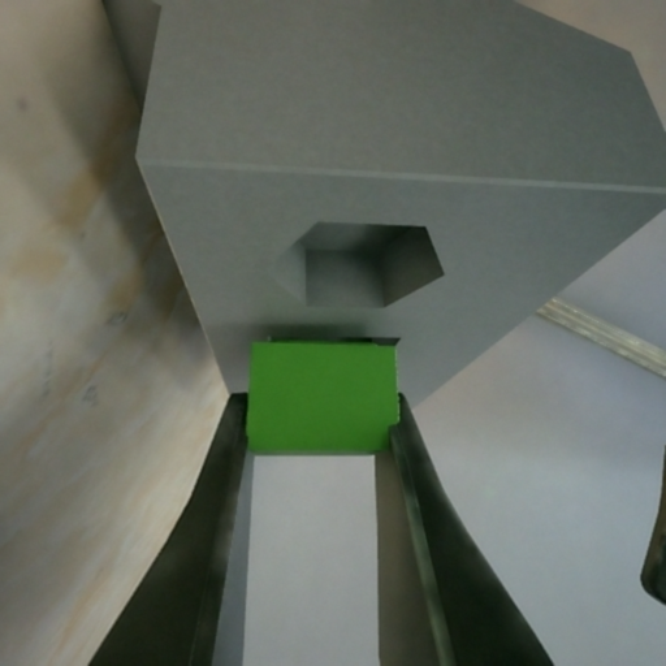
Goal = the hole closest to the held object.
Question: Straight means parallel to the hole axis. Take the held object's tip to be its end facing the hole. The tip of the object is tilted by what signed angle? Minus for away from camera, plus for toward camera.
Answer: +5°
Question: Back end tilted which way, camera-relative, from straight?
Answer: Away from the camera.
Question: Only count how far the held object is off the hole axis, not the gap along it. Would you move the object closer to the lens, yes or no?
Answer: No
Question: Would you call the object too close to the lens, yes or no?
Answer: Yes
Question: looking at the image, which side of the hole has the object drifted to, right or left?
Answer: left
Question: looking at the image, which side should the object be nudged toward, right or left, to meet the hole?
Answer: right
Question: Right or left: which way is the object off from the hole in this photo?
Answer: It's off to the left.
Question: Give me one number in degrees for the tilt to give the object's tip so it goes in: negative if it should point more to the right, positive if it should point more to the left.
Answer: +2°
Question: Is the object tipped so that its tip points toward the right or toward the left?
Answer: Its tip points toward the right.
